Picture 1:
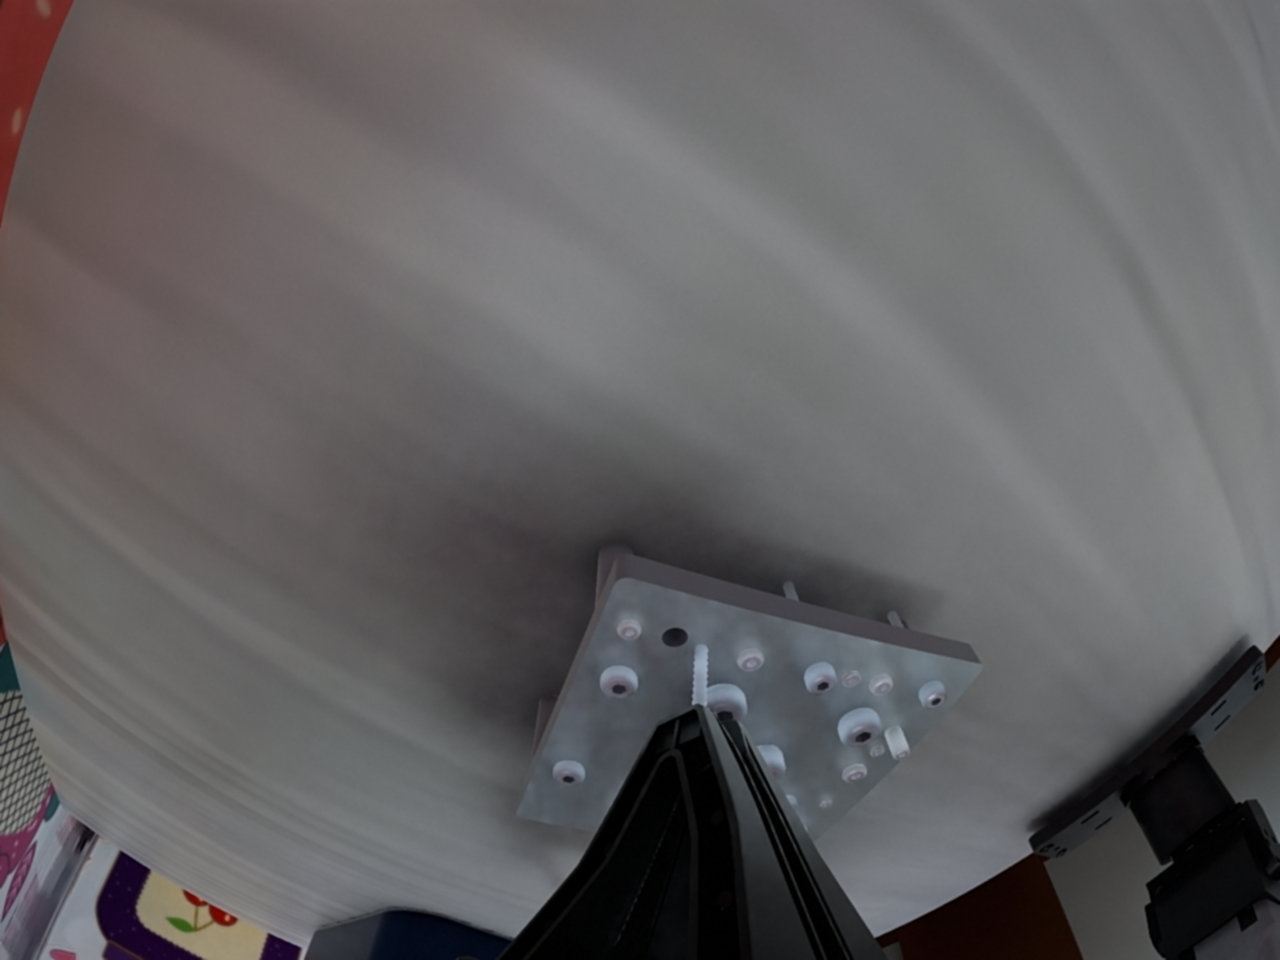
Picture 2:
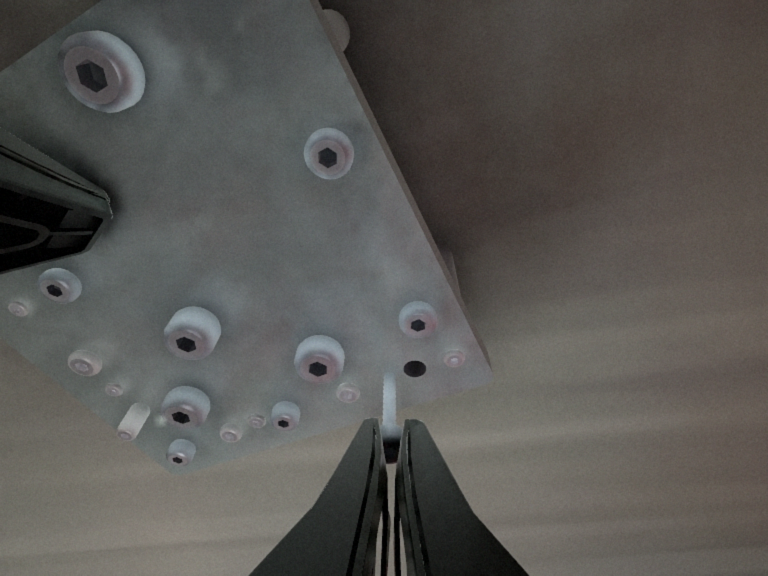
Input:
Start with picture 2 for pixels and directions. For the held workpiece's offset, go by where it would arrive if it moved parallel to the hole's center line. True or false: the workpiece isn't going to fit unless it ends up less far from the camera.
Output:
True
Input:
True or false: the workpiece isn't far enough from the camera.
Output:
False
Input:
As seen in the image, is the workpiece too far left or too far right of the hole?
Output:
Too far left
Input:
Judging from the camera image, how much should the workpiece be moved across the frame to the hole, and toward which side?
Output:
6.9 mm toward the right
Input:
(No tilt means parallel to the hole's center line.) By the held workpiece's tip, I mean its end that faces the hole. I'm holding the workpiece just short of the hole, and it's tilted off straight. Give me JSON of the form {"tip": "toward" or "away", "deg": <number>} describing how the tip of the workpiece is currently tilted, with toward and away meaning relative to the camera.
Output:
{"tip": "away", "deg": 8.6}
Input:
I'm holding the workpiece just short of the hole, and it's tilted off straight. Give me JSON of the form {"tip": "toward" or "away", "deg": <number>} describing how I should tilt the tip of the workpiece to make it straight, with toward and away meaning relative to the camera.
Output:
{"tip": "toward", "deg": 8.6}
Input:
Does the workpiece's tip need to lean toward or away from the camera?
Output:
It needs to lean toward the camera.
